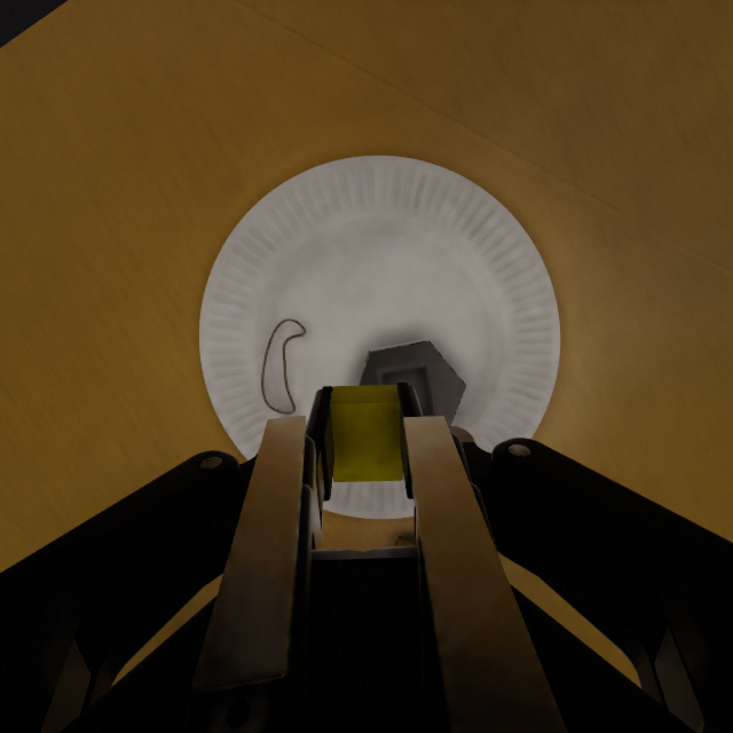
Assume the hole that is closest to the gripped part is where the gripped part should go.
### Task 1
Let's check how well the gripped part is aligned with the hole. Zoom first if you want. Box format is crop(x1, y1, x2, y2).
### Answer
crop(210, 270, 480, 540)
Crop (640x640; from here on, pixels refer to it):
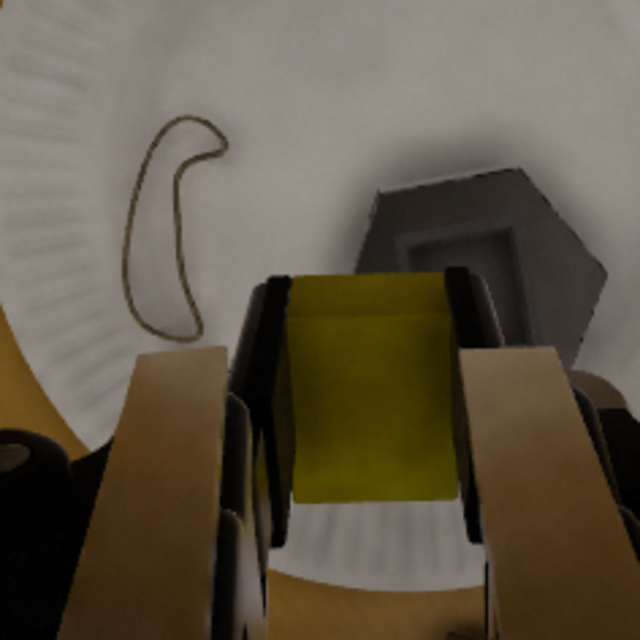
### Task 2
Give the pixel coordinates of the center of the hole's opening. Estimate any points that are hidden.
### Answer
[470, 299]
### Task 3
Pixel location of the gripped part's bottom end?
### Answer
[372, 360]
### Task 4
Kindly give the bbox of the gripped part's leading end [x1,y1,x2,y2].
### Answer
[290, 270, 449, 443]
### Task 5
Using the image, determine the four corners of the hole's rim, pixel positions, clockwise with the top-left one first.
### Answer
[405, 245], [513, 225], [534, 352], [429, 372]
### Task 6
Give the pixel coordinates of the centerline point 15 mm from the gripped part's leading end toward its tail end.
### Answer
[372, 406]
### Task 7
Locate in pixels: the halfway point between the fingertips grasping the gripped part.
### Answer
[371, 332]
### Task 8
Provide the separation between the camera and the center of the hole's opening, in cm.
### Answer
22.3 cm
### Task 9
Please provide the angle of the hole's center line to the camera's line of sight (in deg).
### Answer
13.9°
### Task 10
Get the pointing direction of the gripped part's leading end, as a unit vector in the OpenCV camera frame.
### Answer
[-0.01, -0.33, 0.94]
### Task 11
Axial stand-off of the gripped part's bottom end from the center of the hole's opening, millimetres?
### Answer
Can't tell exactly from nearly end-on: about 74 to 98 mm. A side view would settle it.
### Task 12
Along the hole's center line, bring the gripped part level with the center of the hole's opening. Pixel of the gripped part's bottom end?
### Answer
[369, 276]
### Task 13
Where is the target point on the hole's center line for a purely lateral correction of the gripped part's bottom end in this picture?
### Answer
[529, 395]
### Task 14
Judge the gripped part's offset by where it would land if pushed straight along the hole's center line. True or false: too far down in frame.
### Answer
False
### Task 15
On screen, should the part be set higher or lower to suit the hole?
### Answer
lower
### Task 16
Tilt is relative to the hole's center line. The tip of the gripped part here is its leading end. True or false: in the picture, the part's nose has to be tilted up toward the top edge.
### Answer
False
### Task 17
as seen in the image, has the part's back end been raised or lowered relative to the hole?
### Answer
it's been lowered.
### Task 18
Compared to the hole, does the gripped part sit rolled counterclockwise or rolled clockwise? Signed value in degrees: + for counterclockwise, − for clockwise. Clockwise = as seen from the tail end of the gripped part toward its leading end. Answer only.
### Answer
-9.3
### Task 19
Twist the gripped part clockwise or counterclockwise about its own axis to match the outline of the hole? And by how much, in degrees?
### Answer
counterclockwise, 9.3°
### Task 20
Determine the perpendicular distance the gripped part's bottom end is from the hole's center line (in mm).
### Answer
27.8 mm
